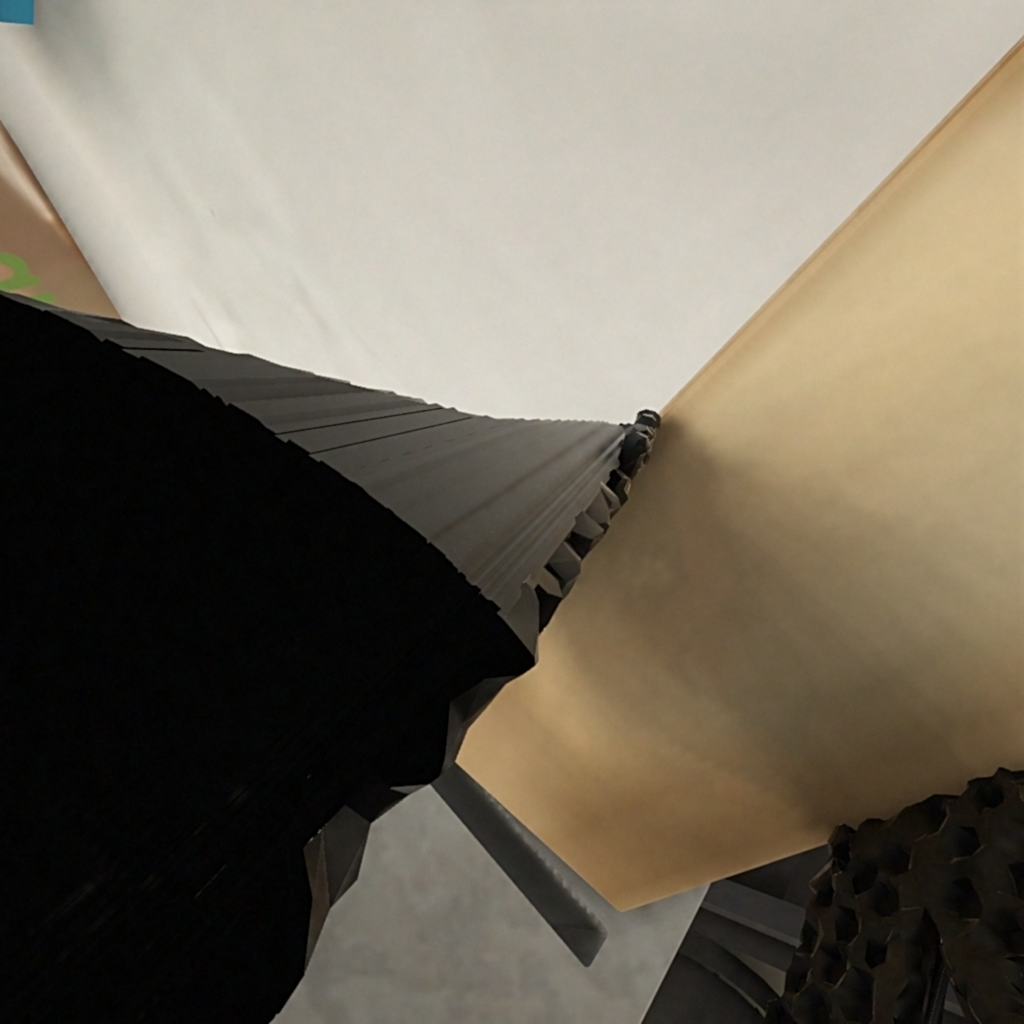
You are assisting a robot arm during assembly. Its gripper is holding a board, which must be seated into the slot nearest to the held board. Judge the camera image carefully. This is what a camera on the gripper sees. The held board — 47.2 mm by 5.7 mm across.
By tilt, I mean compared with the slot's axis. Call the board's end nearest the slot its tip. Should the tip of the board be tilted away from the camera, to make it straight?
Yes
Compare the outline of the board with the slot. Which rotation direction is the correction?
Clockwise
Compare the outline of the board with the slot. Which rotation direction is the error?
Counterclockwise
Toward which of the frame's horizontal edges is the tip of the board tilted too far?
Toward the bottom edge
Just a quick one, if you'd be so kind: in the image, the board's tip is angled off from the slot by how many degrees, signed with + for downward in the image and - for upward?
+11.1°
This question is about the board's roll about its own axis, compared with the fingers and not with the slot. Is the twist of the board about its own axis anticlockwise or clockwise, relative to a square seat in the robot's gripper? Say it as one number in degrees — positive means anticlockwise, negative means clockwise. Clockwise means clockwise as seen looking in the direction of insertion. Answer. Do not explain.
0.5
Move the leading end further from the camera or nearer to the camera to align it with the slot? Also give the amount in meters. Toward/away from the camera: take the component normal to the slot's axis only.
Further, 0.001 m
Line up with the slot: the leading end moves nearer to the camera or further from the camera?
Further
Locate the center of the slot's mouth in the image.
(498, 832)
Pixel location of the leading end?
(509, 791)
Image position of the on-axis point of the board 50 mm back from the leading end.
(764, 633)
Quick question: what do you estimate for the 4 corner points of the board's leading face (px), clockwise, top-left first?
(404, 674), (630, 880), (620, 915), (383, 699)
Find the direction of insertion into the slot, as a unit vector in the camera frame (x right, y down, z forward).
[-0.42, 0.45, 0.79]
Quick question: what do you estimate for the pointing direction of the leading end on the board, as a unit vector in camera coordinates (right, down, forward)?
[-0.53, 0.60, 0.61]
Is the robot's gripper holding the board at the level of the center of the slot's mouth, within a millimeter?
No
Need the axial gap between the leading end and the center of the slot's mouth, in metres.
0.009 m
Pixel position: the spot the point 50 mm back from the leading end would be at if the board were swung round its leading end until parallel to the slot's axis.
(742, 736)
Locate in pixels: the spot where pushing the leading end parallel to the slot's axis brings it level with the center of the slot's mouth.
(485, 797)
